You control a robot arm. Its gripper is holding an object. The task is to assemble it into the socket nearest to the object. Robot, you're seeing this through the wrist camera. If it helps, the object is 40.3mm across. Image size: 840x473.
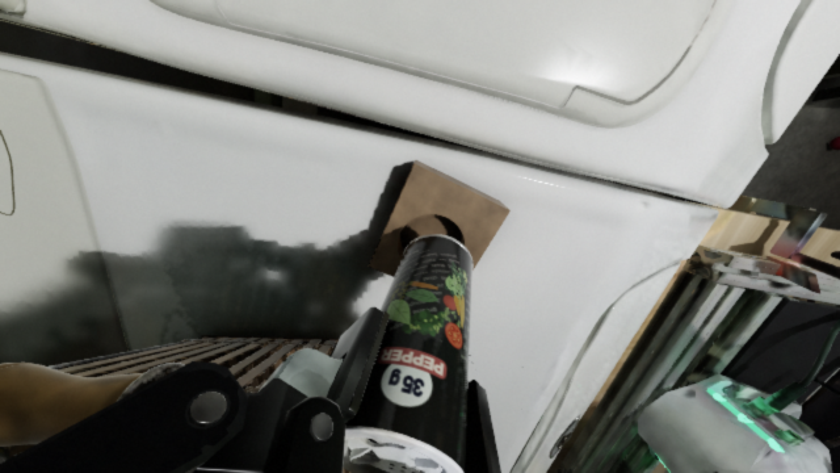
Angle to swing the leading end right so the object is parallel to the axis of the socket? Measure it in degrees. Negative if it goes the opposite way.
-9.8
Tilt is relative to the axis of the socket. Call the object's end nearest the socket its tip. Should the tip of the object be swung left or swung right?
It should be swung left.
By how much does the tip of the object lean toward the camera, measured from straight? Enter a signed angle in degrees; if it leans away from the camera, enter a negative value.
9.8°
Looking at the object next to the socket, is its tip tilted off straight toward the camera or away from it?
Its tip is tilted off toward the camera.
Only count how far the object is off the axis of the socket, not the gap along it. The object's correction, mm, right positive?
-3.4 mm
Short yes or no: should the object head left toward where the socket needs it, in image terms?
Yes
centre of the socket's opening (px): (431, 246)
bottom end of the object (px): (437, 263)
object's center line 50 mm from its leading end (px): (420, 337)
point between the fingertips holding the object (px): (414, 358)
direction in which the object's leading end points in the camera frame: [0.19, -0.52, 0.83]
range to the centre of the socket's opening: 17.0 cm
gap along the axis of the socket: 24.6 mm
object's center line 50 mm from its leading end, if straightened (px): (441, 322)
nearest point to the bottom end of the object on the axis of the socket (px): (431, 263)
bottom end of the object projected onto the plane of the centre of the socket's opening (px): (436, 246)
